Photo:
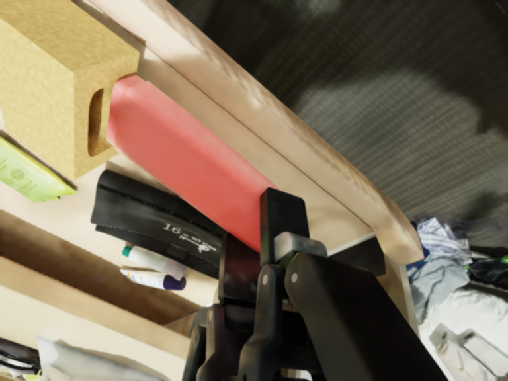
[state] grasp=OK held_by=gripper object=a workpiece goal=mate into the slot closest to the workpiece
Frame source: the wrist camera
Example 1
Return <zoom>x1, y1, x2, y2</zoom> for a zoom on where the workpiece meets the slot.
<zoom>0, 0, 310, 310</zoom>
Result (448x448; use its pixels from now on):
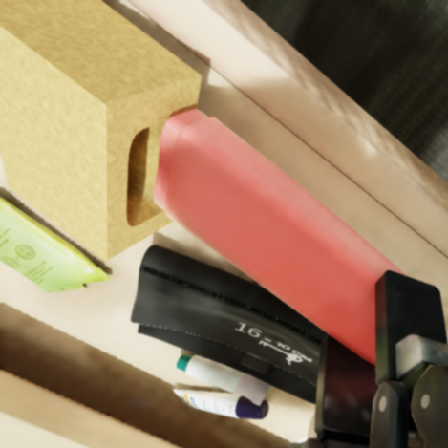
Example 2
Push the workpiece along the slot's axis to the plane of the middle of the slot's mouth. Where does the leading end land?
[171, 155]
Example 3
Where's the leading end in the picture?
[175, 159]
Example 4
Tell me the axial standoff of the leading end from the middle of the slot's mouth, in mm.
2.1
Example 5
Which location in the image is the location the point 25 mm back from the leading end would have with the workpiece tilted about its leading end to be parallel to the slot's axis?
[229, 199]
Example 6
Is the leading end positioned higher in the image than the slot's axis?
yes
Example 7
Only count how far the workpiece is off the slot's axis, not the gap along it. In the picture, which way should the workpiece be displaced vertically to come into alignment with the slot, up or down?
Down
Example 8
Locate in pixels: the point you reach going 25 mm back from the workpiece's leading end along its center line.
[228, 200]
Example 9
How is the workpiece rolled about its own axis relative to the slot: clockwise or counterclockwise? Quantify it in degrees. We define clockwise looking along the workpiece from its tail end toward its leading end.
1° clockwise
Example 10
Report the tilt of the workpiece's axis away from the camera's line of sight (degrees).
61
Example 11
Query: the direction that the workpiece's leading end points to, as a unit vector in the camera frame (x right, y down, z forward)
[-0.79, -0.61, 0.01]
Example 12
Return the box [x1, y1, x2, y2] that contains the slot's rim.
[126, 120, 179, 225]
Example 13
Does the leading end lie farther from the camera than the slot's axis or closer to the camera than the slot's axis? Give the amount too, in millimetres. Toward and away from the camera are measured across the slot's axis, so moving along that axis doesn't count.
0.8 mm farther
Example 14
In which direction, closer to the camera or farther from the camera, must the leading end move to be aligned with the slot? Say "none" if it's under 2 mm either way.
none
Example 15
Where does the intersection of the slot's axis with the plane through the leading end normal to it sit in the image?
[156, 180]
